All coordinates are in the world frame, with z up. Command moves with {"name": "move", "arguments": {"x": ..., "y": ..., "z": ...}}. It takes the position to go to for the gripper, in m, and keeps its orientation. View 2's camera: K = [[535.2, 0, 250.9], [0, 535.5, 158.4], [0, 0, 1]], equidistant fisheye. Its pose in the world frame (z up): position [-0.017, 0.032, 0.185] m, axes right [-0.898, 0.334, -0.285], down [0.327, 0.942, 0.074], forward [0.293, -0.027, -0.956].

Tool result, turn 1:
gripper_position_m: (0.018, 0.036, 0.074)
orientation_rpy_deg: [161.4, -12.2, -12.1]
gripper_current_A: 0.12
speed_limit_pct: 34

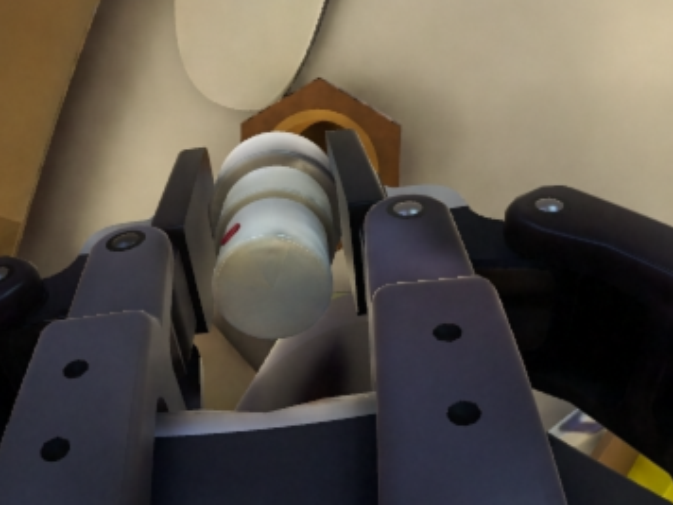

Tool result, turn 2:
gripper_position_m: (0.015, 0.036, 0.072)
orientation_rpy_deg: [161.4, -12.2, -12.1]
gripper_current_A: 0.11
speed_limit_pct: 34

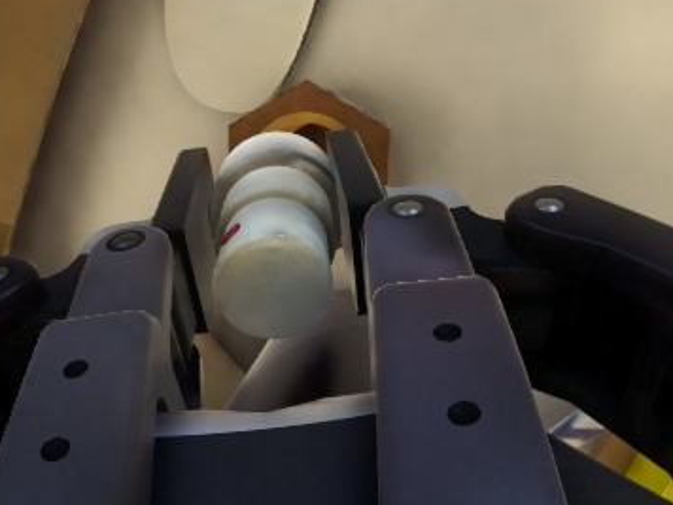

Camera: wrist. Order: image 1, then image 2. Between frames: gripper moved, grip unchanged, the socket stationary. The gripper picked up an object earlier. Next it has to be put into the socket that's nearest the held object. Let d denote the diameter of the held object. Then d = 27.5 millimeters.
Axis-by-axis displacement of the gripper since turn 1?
(-0.003, 0.000, -0.002)
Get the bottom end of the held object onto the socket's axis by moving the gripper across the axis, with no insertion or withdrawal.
{"name": "move", "arguments": {"x": 0.015, "y": 0.036, "z": 0.072}}
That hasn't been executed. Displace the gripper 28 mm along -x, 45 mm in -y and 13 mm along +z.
{"name": "move", "arguments": {"x": -0.013, "y": -0.009, "z": 0.085}}
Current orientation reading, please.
[161.4, -12.2, -12.1]
